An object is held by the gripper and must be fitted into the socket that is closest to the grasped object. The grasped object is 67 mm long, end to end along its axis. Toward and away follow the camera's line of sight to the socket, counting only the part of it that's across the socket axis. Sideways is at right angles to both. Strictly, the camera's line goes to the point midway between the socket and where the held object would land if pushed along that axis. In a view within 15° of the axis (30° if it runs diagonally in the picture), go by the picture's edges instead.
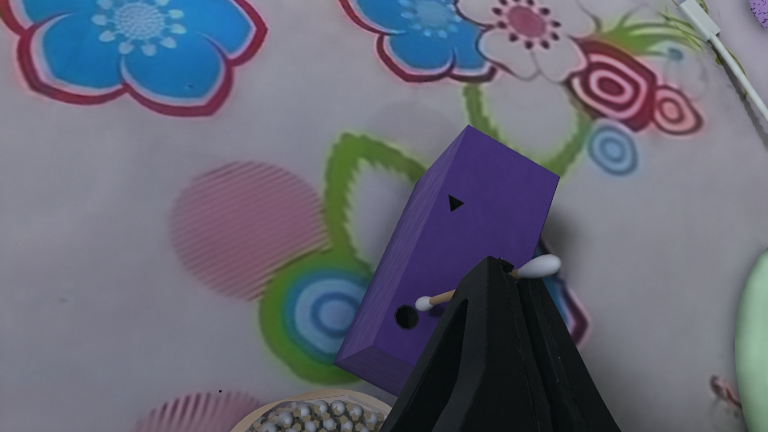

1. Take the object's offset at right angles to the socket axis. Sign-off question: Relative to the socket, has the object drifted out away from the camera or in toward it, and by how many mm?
Out away from the camera, 2 mm

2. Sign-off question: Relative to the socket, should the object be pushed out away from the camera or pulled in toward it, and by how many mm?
In toward the camera, 2 mm

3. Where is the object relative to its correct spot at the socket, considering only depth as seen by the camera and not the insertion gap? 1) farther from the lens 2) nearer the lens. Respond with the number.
1

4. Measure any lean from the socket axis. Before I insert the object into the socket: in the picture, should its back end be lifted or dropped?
Lifted

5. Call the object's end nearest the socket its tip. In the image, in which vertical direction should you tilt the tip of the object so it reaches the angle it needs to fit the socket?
Down

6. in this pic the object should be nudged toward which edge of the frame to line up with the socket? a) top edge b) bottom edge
b

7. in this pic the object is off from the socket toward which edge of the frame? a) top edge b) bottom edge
a
